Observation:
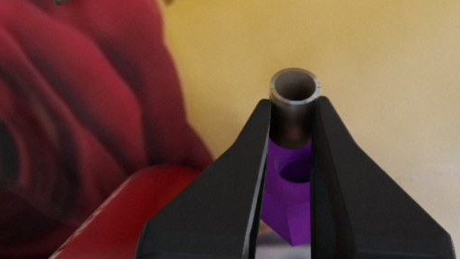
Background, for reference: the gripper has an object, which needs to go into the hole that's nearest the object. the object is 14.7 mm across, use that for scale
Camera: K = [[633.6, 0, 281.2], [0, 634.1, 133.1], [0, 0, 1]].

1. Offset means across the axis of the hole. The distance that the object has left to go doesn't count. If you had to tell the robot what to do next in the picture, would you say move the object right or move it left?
I'd say move it right.

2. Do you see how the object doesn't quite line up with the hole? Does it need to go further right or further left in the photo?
It needs to go further right.

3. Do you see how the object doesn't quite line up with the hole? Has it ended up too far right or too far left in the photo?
It's ended up too far left.

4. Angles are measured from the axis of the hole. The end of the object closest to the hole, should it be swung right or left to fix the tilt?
It should be swung right.
